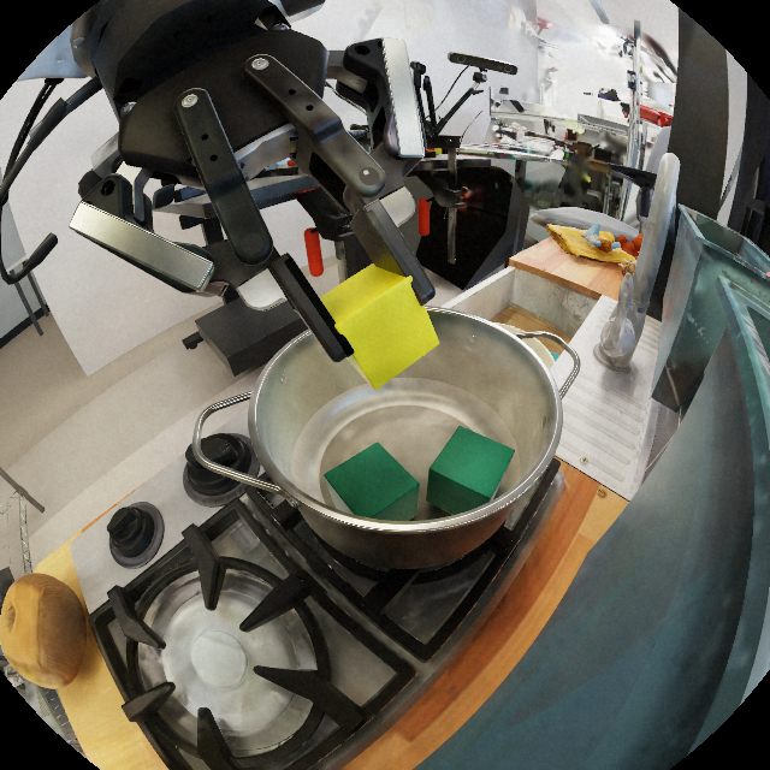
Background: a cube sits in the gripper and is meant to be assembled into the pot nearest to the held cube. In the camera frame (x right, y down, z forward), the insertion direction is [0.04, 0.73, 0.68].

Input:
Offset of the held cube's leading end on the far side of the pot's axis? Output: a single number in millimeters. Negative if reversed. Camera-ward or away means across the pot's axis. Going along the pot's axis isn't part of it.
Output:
3.3
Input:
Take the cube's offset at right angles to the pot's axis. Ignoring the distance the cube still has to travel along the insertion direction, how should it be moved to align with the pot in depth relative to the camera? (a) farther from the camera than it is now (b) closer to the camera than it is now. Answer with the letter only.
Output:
b
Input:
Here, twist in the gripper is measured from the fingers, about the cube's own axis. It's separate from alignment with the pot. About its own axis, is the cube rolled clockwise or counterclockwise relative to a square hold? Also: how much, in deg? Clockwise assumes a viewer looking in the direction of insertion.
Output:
counterclockwise, 0.9°
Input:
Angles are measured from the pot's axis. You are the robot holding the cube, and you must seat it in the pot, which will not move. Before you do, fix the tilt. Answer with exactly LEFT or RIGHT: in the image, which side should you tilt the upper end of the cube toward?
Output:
RIGHT
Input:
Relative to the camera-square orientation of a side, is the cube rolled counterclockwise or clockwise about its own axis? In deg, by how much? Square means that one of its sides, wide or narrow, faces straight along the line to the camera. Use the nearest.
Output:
counterclockwise, 13.4°
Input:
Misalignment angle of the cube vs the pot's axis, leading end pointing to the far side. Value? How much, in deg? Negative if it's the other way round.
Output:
0.5
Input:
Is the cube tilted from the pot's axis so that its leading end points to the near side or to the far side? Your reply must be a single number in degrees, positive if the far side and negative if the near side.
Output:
0.5
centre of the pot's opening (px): (404, 381)
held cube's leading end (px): (390, 351)
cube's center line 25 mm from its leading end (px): (361, 299)
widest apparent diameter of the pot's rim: 293 px
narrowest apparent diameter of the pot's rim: 215 px
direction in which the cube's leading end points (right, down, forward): [0.40, 0.67, 0.62]
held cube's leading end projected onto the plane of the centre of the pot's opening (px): (391, 376)
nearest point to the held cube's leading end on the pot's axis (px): (404, 356)
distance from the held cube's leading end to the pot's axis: 6.5 mm
